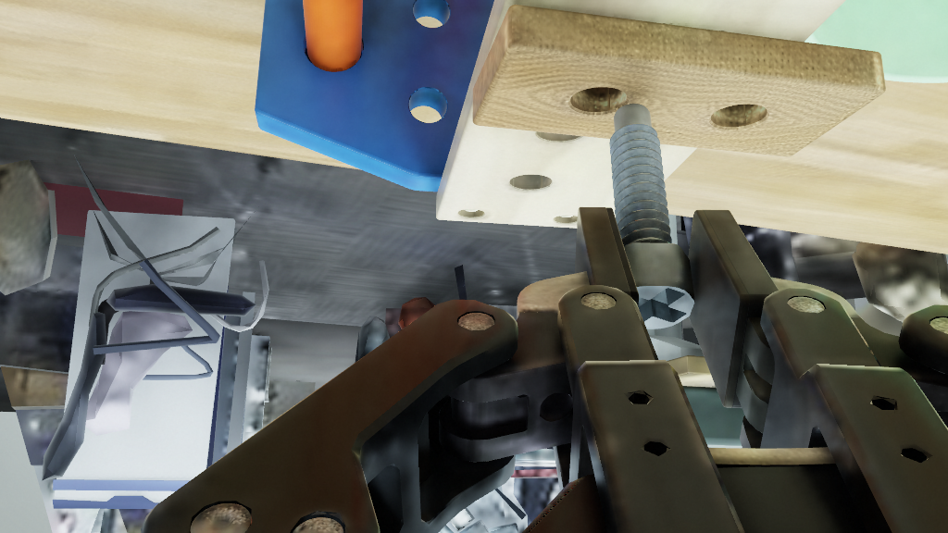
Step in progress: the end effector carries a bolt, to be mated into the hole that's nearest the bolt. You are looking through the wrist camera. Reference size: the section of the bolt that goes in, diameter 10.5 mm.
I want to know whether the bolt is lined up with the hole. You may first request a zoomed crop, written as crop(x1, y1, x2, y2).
crop(470, 50, 760, 340)
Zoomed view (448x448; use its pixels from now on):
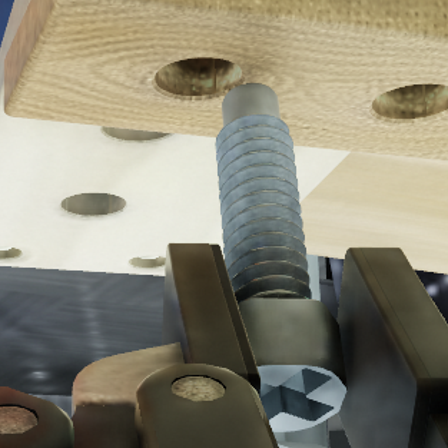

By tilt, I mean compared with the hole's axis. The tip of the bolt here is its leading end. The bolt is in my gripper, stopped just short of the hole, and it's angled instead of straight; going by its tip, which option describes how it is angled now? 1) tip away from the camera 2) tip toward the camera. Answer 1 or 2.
1

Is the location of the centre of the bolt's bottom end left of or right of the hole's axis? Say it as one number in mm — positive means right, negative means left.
+7.5

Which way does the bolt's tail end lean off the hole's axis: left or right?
Right

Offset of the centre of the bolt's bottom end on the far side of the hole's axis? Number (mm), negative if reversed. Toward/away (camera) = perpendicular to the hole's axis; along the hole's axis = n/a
-0.6

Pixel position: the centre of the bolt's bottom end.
[249, 100]

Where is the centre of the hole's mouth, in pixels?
[198, 79]

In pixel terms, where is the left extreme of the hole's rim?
[154, 82]

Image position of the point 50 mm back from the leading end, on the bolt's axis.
[277, 385]

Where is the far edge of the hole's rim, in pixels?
[199, 98]

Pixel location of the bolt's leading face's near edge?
[249, 80]

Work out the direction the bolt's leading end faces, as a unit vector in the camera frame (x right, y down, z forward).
[0.03, -0.83, 0.55]

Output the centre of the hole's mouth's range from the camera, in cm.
20.3 cm

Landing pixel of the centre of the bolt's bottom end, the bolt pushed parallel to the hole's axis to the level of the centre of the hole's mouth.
[248, 74]
